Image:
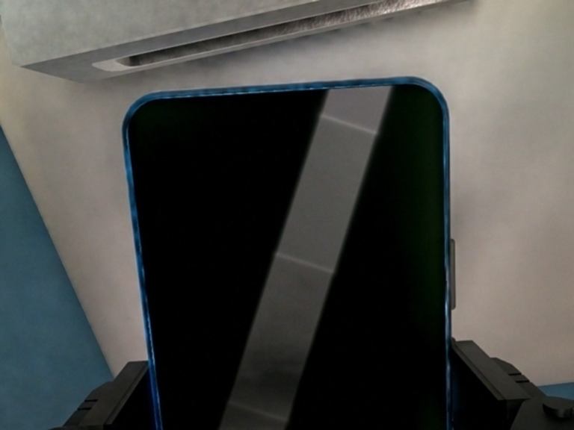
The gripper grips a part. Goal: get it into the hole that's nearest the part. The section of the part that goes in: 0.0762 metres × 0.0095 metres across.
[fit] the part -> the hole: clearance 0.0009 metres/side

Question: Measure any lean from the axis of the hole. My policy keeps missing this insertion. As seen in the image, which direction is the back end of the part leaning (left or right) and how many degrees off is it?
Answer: Left, 6.9 degrees
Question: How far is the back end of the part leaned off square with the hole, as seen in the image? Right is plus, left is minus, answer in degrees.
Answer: -6.9°
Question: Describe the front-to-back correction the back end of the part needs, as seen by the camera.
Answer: Leaning toward the camera
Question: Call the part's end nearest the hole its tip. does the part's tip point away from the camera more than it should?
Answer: no
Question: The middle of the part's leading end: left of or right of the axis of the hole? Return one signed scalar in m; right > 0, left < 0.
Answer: -0.0021
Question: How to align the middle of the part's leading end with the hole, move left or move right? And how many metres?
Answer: 0.0021 m right
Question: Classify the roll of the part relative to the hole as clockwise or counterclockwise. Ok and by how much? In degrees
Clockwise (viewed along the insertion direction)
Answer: 5.4 degrees clockwise
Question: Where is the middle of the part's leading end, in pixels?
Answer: [281, 83]
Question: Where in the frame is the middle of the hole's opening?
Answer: [280, 29]
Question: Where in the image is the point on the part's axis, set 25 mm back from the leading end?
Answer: [288, 189]
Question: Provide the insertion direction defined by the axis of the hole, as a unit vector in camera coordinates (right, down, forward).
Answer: [-0.18, -0.98, -0.10]
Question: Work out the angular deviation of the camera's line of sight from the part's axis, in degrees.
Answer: 85.3
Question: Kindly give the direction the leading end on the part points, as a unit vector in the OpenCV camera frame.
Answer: [-0.06, -0.98, -0.16]
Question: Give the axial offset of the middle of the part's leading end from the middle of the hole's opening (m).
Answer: 0.0120
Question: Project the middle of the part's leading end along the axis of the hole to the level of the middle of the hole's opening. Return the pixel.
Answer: [271, 31]
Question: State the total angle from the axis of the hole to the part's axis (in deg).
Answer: 7.7
